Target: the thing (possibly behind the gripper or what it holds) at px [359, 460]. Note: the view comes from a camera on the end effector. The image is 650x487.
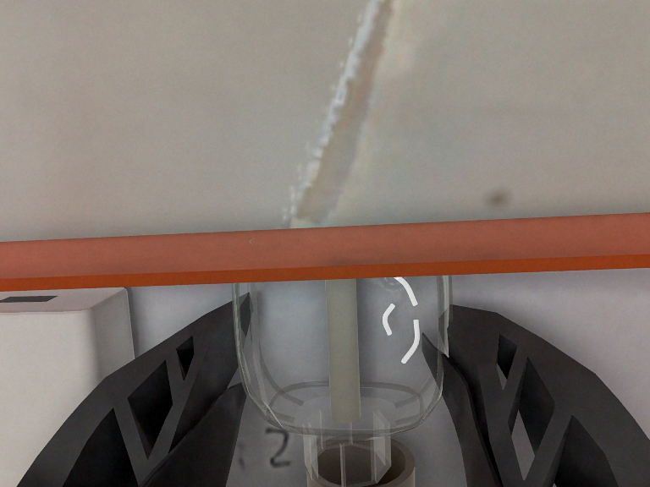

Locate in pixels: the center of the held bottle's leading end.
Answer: (347,464)

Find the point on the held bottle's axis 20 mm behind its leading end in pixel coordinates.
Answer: (344,382)

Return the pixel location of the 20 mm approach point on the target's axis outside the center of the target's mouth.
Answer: (356,379)

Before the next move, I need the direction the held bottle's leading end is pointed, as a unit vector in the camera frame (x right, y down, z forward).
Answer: [0.04, 0.99, 0.16]

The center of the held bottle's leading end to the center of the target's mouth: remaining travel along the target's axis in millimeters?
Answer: 0.2 mm

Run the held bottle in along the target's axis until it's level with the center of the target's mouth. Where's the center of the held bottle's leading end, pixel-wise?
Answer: (347,465)

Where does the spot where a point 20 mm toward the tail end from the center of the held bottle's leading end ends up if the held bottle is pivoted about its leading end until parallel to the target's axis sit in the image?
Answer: (343,382)

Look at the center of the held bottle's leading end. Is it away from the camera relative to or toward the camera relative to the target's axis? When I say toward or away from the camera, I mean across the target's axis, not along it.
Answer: Toward

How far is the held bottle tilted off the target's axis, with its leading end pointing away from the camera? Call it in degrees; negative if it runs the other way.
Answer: -1

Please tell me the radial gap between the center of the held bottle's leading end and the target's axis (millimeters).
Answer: 3.3
